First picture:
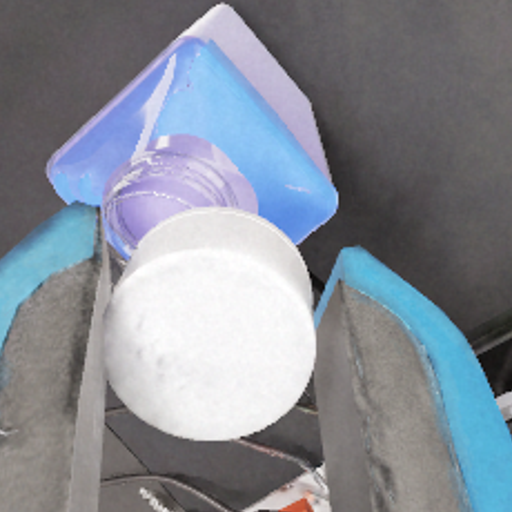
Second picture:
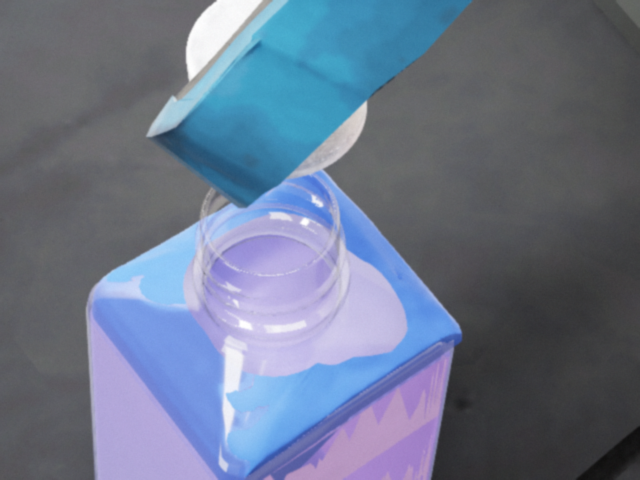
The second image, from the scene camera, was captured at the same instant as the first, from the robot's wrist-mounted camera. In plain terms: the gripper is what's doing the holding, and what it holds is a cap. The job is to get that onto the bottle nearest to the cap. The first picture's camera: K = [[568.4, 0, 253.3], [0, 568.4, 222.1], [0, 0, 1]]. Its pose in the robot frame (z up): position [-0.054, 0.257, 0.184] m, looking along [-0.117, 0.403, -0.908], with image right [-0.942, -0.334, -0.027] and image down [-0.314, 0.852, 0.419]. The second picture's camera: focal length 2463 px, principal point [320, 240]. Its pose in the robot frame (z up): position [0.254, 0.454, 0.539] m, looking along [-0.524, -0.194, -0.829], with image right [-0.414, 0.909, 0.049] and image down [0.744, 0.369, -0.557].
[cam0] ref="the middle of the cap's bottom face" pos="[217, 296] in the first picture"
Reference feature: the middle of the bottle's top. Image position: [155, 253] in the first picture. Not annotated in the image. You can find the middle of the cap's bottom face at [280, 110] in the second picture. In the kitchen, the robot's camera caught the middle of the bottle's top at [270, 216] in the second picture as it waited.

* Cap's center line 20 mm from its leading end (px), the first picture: [207, 343]
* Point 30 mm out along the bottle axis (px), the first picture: [128, 323]
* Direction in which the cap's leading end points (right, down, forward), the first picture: [0.02, -0.31, 0.95]
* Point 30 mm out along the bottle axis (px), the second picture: [274, 141]
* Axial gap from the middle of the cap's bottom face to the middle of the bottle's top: 19.3 mm
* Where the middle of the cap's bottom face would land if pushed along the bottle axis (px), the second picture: [277, 158]
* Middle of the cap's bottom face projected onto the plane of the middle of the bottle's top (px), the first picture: [223, 254]

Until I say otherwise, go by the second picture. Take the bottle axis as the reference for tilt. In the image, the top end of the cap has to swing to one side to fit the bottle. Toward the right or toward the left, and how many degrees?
Toward the right, 7°

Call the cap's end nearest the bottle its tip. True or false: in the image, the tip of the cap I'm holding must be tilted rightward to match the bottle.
False

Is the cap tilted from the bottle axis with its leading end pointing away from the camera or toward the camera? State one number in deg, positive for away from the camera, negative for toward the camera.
-1

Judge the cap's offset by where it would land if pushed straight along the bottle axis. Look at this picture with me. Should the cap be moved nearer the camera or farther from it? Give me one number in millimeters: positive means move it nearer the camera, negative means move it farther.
+16.9 mm

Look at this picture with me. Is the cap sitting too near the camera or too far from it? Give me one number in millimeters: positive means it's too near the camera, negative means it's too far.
-16.9 mm
